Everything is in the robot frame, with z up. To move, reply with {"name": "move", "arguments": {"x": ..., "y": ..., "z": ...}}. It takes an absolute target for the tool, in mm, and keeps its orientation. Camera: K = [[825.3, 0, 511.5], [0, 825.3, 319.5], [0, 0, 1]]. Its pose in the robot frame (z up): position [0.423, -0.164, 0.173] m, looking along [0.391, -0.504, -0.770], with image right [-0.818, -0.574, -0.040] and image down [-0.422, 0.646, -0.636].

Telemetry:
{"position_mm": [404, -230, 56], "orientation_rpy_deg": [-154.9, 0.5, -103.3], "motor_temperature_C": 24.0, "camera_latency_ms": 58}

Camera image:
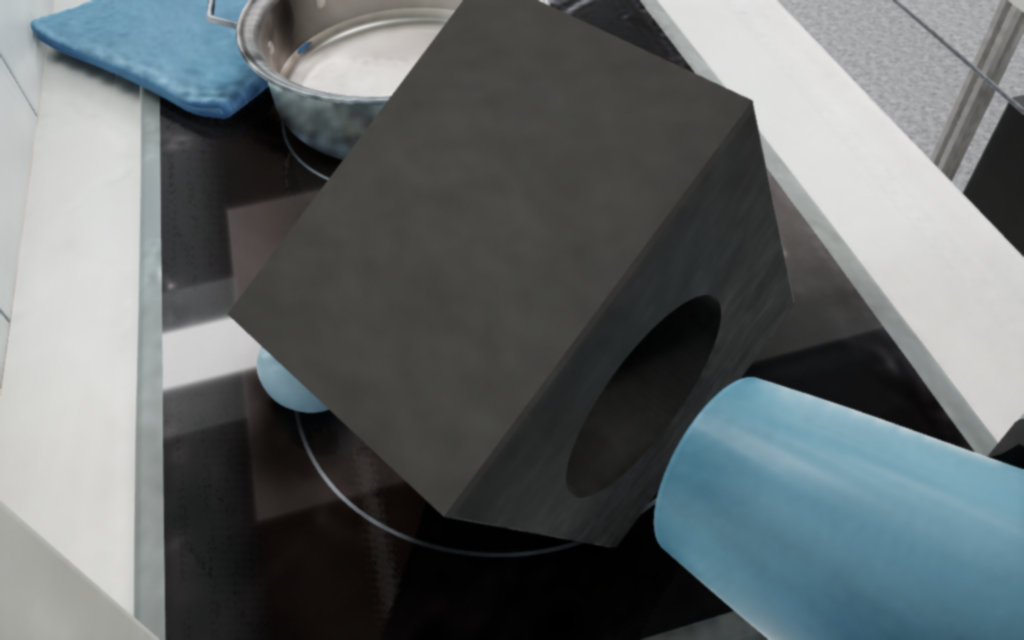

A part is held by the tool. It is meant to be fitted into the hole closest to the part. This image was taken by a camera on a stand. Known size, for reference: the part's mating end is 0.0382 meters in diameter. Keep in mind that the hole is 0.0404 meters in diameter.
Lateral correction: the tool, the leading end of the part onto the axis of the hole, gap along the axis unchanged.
{"name": "move", "arguments": {"x": 404, "y": -230, "z": 61}}
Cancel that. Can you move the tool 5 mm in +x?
{"name": "move", "arguments": {"x": 409, "y": -230, "z": 56}}
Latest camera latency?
58 ms
